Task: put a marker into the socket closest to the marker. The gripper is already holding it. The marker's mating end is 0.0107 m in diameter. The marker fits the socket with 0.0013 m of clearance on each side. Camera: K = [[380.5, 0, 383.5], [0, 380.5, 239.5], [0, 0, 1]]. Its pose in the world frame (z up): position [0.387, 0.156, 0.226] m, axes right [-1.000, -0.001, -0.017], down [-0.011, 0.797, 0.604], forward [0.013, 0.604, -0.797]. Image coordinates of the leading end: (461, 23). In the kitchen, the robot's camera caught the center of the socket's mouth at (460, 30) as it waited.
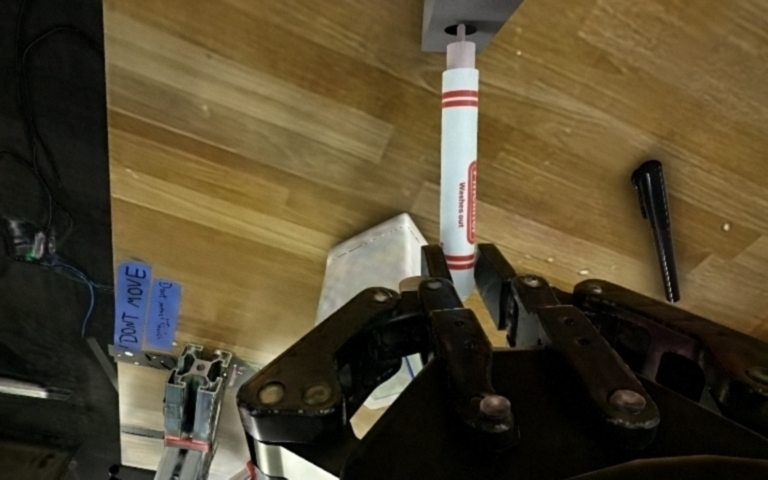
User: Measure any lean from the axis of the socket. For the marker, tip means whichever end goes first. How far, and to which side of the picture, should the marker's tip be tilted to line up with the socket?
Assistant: 3.6° to the right

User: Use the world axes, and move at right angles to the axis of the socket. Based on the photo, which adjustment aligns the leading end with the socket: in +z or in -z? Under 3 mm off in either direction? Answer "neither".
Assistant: -z

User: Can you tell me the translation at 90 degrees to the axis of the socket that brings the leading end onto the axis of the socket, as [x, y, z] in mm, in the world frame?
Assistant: [-1.1, 3.1, -6.5]

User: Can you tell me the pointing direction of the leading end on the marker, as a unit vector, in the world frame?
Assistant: [0.03, -0.90, -0.43]

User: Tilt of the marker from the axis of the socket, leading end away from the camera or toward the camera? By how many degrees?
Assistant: 0.7° toward

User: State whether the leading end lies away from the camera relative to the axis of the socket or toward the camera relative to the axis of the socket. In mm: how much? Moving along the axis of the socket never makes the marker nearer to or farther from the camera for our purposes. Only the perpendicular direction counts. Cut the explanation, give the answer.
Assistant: 7.3 mm toward

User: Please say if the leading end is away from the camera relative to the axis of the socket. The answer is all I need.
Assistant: No

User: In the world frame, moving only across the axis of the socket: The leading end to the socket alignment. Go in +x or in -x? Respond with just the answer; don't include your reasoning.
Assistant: -x

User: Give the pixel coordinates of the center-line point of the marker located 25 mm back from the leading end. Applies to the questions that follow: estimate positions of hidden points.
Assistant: (460, 92)

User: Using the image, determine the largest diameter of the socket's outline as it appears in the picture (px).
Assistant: 34

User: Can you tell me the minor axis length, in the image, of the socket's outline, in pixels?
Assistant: 11

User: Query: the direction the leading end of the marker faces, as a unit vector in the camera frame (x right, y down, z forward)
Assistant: [-0.02, -0.98, -0.20]

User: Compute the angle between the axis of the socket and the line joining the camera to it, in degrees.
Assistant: 72.6

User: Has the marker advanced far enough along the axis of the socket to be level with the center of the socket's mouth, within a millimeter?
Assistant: Yes

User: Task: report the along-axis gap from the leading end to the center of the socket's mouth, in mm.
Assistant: 0.0
